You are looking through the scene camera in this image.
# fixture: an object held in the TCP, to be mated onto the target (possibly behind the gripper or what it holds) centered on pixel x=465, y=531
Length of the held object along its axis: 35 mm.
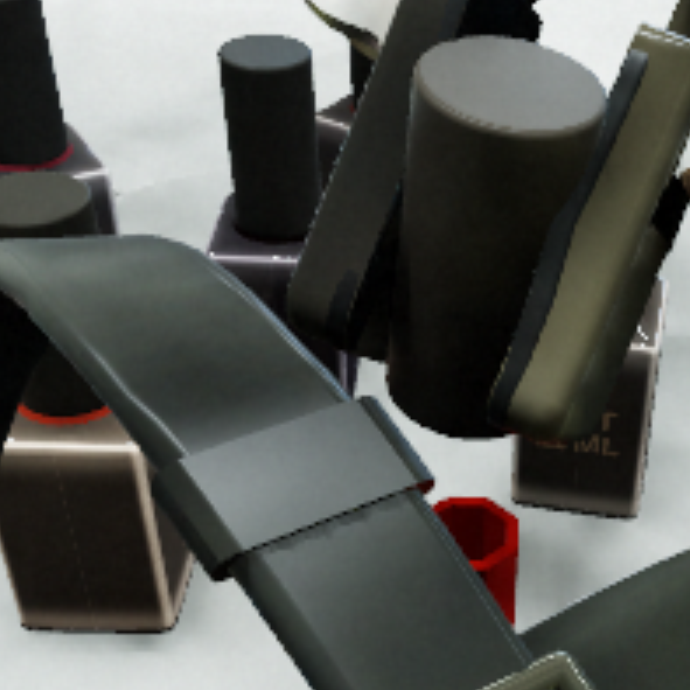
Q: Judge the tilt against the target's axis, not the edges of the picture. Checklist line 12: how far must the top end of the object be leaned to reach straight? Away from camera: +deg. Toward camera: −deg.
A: 5°

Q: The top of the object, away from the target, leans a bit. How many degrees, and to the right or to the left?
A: 6° to the right

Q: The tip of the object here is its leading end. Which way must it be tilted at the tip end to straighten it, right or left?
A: right

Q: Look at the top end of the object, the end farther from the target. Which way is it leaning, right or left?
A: Right
